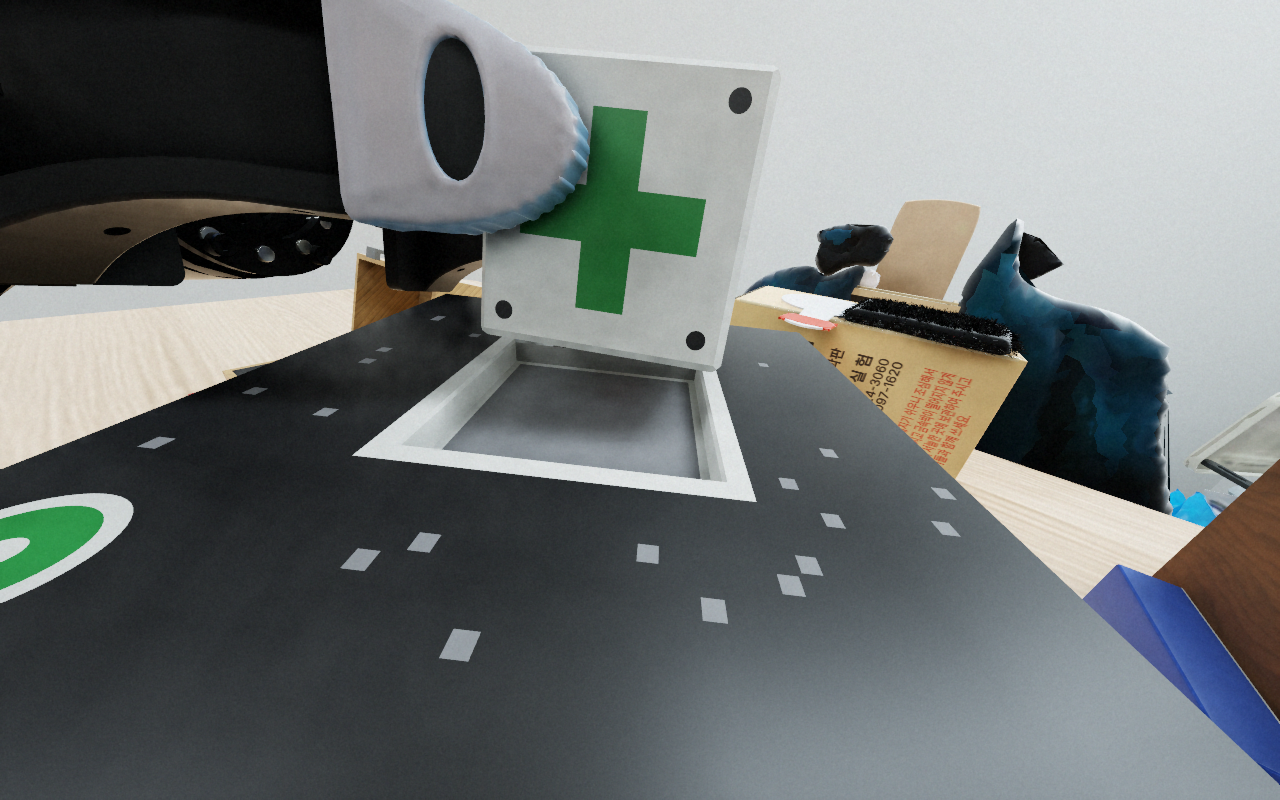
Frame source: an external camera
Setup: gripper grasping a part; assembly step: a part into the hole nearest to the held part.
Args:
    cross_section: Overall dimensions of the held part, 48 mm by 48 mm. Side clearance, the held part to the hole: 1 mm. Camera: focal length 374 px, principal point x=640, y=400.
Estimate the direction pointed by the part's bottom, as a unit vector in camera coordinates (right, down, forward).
[-0.14, 0.95, 0.29]
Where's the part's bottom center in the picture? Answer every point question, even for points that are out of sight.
x=619, y=339
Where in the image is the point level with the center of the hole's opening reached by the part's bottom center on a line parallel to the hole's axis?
x=618, y=358
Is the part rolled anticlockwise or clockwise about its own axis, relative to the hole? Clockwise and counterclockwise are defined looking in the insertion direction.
Clockwise
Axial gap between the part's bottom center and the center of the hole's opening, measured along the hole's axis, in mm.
5.0 mm
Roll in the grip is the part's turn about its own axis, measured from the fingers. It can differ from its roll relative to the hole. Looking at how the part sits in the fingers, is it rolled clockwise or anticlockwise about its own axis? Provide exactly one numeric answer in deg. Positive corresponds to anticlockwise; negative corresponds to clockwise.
0.5
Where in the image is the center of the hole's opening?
x=589, y=390
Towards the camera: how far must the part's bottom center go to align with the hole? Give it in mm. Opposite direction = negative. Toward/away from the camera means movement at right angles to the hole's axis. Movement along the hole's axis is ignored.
19.3
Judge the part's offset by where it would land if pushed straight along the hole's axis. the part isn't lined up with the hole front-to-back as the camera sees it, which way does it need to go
forward, toward the camera
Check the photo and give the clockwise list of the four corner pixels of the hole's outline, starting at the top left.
x=397, y=442, x=514, y=339, x=698, y=360, x=724, y=480
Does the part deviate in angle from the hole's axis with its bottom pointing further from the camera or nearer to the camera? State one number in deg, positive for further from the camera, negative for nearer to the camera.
-10.5
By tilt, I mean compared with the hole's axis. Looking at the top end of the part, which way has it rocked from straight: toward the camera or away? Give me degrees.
Away from the camera, 10.5°
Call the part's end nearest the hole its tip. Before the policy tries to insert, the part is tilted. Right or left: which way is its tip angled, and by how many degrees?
Left, 3.4 degrees
